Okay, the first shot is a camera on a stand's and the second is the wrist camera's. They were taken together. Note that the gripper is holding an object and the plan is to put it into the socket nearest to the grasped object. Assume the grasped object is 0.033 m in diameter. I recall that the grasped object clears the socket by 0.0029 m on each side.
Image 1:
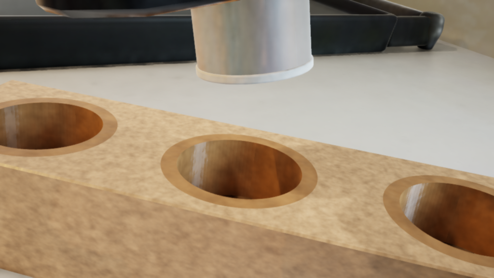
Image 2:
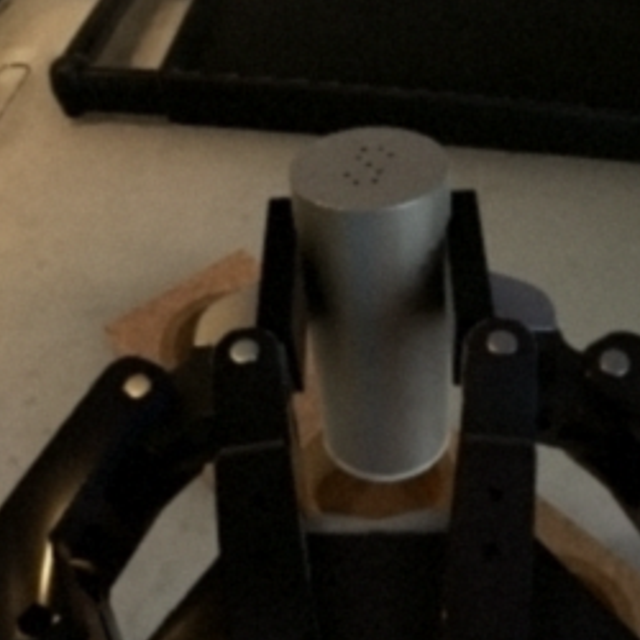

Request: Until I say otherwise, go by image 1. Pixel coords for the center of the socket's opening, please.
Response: [239, 166]
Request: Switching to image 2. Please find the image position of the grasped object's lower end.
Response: [386, 431]
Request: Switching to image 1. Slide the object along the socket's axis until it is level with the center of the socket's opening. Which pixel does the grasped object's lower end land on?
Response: [242, 170]
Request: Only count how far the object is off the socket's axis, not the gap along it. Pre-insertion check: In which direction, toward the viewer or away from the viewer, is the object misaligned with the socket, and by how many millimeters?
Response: Toward the viewer, 2.1 mm
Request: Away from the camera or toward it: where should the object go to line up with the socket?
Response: Away from it
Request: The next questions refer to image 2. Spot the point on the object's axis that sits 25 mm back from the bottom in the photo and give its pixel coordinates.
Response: [381, 364]
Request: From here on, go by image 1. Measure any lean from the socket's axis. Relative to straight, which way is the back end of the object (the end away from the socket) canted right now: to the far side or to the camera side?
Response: Far side
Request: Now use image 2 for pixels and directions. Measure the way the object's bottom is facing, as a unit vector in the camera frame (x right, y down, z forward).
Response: [0.05, 0.85, 0.52]
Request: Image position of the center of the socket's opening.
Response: [376, 481]
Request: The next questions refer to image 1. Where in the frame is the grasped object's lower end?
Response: [254, 68]
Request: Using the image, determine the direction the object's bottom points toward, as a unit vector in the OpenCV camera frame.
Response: [0.08, 0.93, 0.36]
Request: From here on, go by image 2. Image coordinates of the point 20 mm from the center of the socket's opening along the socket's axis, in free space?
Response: [383, 447]
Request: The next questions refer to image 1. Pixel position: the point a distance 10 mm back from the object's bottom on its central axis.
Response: [252, 32]
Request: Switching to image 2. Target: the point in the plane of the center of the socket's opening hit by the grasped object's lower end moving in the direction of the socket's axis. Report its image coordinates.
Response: [375, 487]
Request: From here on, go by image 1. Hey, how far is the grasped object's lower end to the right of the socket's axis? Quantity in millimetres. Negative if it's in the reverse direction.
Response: +0.9
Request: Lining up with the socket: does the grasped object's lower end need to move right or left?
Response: Left
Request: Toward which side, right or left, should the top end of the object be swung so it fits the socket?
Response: right
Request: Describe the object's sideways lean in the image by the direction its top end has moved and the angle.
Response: Left, 11°
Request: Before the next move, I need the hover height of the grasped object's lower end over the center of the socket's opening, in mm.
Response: 32.2
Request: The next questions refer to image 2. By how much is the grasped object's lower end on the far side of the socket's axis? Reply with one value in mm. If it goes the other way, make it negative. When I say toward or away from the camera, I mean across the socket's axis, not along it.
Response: -2.3
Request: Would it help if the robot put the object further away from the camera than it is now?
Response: Yes
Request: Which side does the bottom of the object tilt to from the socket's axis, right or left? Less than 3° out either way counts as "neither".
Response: Right
